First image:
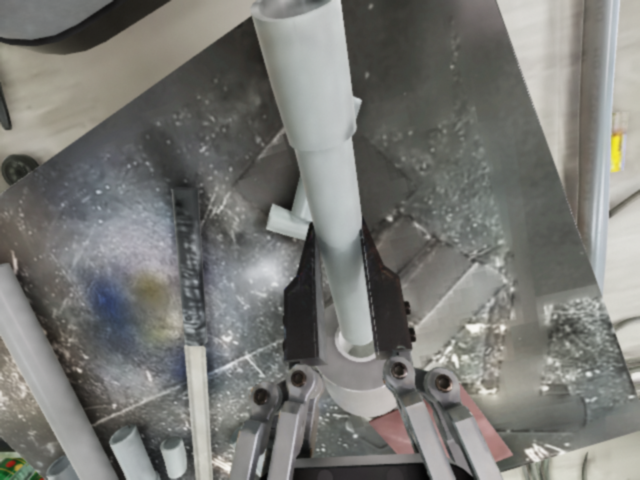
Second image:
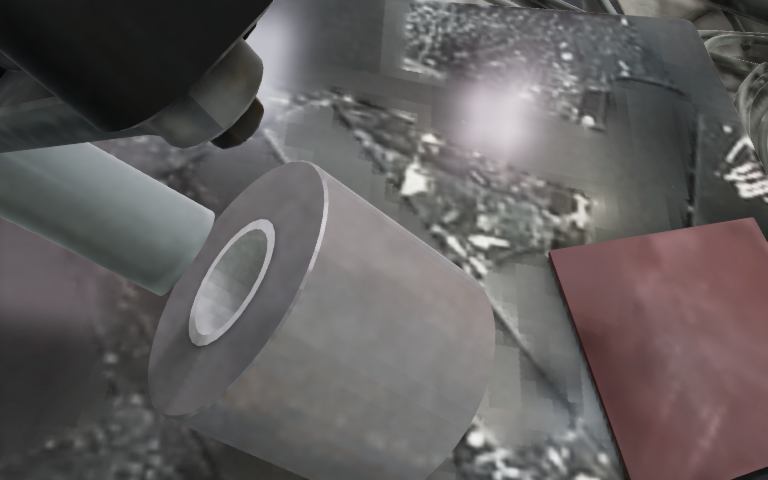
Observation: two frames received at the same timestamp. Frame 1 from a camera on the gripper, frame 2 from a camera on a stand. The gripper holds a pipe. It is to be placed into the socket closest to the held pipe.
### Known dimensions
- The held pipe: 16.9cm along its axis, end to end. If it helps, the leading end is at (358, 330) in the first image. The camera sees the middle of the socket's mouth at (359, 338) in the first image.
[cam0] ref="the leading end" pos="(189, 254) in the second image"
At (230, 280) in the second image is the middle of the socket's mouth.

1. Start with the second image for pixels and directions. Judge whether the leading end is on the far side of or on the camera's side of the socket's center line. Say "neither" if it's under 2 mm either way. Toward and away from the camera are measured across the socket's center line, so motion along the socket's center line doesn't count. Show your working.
The second image: leading end at (189, 254), socket at (230, 280)
The first image: leading end at (358, 330), socket at (359, 338)
Let g be the gap along the axis, d the offset away from the second image's camera, and s the offset downward in the second image
s ≈ -0.5 mm
In the second image it looks 10.6 mm out along the axis: 0.93 g + 0.38 d = 10.6
In the first image it looks 4.3 mm out along the axis: 0.43 g + 0.75 d + 0.51 s = 4.3
Solving: g = 11.6 mm, d = -0.6 mm
=> neither
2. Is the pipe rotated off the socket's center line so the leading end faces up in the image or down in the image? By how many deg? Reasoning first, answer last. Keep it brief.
Leading end at (189, 254)
30 mm back along its center line: (57, 187)
If it were straight, that would be at (62, 182)
The difference has a component of 6.4 px down in the image
At about 5.06 px/mm, that's 6.4 / 5.06 = 1.3 mm
Its back end leans asin(1.3 / 30) = 2° that way, so its leading end points up in the image
=> 2 degrees up
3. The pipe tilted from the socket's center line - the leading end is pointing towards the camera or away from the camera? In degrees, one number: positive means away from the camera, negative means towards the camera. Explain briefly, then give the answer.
If it were straight, the pipe would be seen about 71° from end-on
It's seen about 75° from end-on
Its back end leans 75 - 71 = 4° away from the camera, so its leading end points towards the camera
=> -4
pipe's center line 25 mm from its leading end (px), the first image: (353, 307)
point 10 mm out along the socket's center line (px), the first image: (358, 331)
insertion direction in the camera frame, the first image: [0.18, 0.66, 0.73]
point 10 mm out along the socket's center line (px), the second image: (193, 259)
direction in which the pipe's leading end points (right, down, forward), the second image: [0.76, 0.46, 0.45]
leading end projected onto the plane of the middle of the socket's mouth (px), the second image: (232, 279)
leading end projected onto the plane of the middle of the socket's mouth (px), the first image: (359, 339)
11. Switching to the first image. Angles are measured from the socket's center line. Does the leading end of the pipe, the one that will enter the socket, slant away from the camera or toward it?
toward
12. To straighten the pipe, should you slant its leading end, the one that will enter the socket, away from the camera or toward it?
away
